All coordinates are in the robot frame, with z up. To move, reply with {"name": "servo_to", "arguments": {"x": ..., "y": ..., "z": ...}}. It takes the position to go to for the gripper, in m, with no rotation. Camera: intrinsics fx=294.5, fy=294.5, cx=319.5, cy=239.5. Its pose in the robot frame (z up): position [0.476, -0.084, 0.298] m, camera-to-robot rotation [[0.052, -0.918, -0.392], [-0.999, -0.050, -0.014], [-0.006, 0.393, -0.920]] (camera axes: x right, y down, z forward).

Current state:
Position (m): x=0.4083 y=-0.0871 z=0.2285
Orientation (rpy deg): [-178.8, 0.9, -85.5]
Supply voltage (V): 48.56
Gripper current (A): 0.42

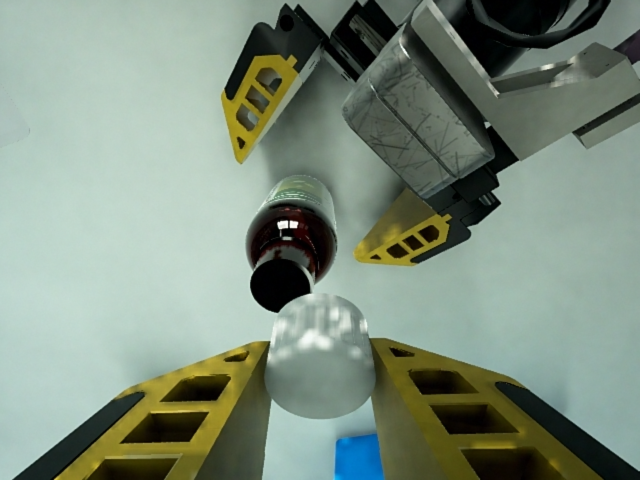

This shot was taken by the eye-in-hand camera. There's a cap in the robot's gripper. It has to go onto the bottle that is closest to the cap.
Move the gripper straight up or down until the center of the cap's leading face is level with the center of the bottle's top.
{"name": "servo_to", "arguments": {"x": 0.4083, "y": -0.0871, "z": 0.2031}}

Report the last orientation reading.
[-178.8, 0.9, -85.5]
